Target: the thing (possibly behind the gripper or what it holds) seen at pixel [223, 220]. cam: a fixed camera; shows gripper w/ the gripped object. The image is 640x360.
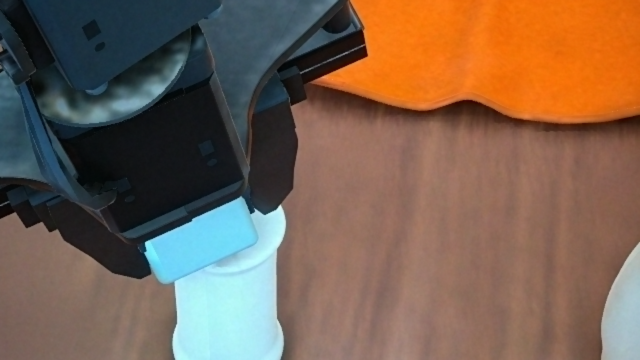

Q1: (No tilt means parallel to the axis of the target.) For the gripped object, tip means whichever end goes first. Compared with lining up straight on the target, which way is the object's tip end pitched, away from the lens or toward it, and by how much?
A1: Away from the lens, 2.5°
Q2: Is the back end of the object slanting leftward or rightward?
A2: It slants leftward.
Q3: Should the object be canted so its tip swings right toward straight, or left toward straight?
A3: Left
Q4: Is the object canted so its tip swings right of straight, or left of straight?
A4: Right
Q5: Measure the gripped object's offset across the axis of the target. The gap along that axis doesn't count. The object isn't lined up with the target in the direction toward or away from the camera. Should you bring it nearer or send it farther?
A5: Farther
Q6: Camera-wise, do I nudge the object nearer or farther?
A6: farther
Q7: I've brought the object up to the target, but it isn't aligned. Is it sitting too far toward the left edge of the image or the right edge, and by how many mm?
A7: The left edge, 6.4 mm
